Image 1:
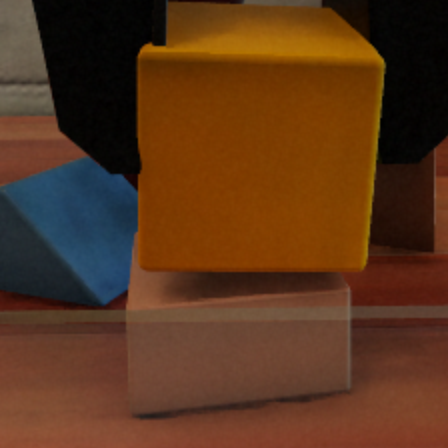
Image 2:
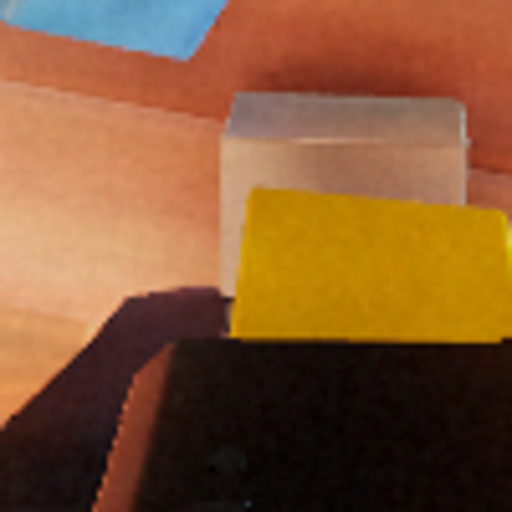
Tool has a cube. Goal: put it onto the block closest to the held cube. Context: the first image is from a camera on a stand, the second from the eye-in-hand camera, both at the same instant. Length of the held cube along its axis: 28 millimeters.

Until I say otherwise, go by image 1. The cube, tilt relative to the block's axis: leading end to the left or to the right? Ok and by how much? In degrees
3° left

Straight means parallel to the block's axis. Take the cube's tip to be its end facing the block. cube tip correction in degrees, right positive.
3

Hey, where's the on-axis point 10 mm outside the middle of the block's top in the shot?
x=229, y=188

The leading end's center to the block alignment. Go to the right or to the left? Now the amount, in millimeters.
2.9 mm left

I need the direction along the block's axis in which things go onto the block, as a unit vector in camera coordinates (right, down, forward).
[0.01, 1.00, 0.09]

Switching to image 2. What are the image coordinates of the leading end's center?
x=363, y=298

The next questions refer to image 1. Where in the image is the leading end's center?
x=250, y=219

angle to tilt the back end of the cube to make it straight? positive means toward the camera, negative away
-11°

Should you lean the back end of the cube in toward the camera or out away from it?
away

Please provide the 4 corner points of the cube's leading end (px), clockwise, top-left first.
x=159, y=174, x=335, y=177, x=367, y=275, x=136, y=275

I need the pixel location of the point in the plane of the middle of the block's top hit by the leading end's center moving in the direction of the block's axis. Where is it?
x=251, y=259

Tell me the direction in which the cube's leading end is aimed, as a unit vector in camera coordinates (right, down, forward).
[-0.06, 0.96, 0.27]

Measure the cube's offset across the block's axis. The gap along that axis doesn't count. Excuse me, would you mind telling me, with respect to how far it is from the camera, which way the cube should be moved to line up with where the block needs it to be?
Farther from the camera

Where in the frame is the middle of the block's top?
x=231, y=256

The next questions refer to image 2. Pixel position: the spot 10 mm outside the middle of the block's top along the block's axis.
x=337, y=302

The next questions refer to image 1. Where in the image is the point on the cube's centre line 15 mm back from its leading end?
x=255, y=120

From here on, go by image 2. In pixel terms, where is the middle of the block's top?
x=341, y=256

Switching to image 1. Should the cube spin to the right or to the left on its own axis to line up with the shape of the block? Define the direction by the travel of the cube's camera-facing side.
Right

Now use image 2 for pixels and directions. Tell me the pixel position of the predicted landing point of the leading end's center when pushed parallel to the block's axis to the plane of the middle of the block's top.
x=364, y=271

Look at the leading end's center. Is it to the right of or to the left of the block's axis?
Right
